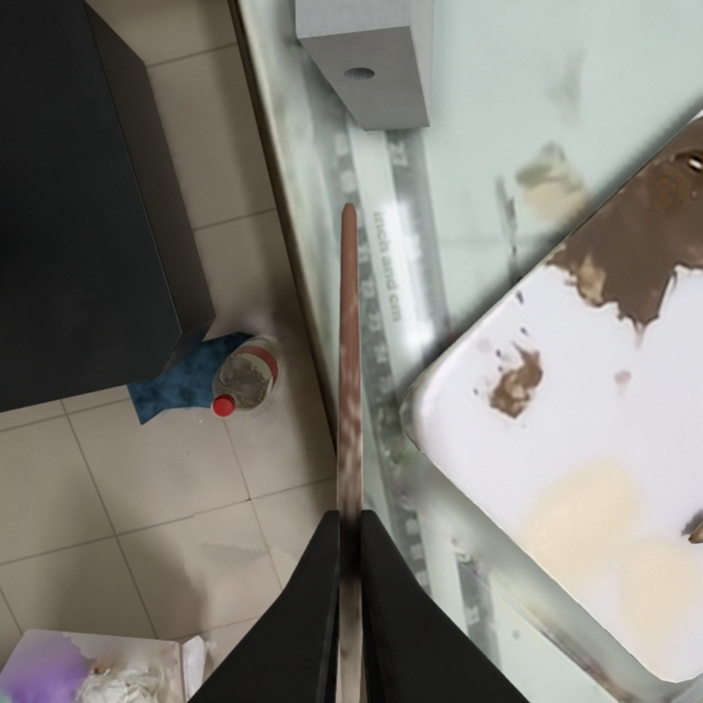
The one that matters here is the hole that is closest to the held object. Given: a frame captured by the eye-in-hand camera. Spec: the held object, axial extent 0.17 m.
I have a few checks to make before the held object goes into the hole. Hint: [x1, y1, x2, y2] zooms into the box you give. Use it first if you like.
[160, 0, 560, 400]
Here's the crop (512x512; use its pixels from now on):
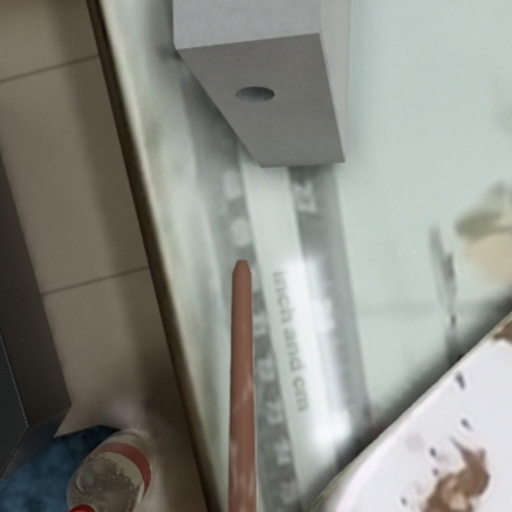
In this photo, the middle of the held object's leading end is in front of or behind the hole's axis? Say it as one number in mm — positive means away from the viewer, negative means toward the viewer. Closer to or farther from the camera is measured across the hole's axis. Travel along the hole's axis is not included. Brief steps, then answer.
Leading end at (241, 260), hole at (255, 94)
Gap along the axis ≈ 23.4 mm
Pushed straight in, it lands at (241, 99)
Its miss has a component of 4.5 px away from the viewer
Scale that way ≈ 2.67 px/mm
Offset = 4.5 / 2.67 = 1.7 mm
Answer: 1.7
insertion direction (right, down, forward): [0.00, -0.98, -0.20]
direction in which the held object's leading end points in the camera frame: [0.00, -0.98, -0.18]
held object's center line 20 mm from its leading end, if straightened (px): (242, 385)
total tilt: 1°
